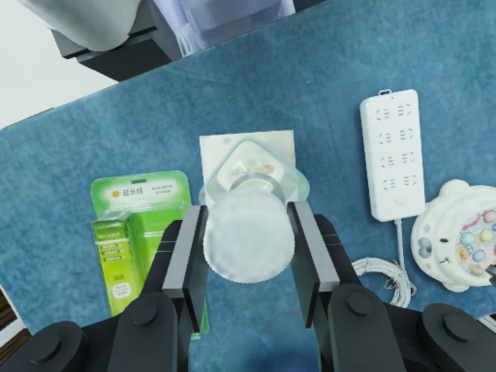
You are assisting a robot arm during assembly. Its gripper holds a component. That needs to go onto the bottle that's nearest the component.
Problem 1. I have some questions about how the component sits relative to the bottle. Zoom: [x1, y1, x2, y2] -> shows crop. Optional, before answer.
[160, 130, 300, 270]
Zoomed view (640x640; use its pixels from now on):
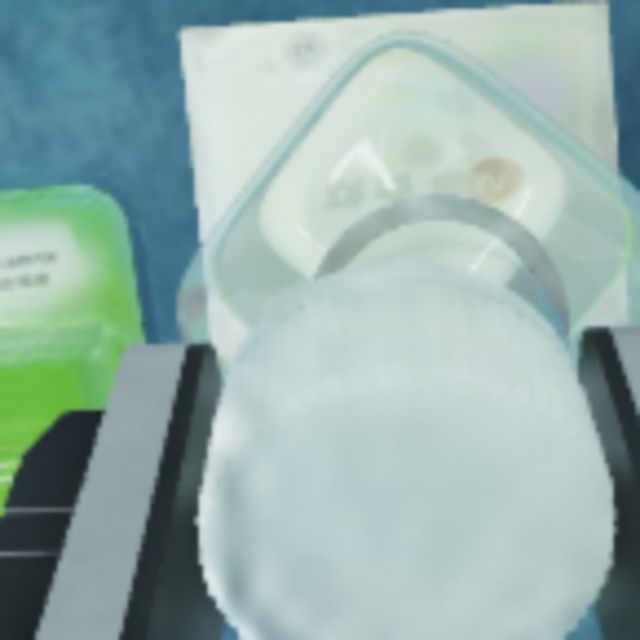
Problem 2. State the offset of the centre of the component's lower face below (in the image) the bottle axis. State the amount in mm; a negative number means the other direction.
-0.1
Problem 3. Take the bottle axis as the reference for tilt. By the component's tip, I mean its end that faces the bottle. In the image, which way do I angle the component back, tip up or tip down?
Tip down
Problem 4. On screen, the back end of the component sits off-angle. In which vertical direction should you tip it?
Up
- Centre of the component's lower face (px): (401, 420)
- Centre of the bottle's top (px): (437, 327)
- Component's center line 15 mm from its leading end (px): (407, 531)
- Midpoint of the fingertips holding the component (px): (404, 465)
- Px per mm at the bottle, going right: 8.4
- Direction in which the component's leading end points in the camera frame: [-0.03, -0.43, 0.90]
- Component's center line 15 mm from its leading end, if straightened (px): (404, 483)
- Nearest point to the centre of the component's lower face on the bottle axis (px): (454, 421)
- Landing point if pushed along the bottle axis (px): (397, 327)
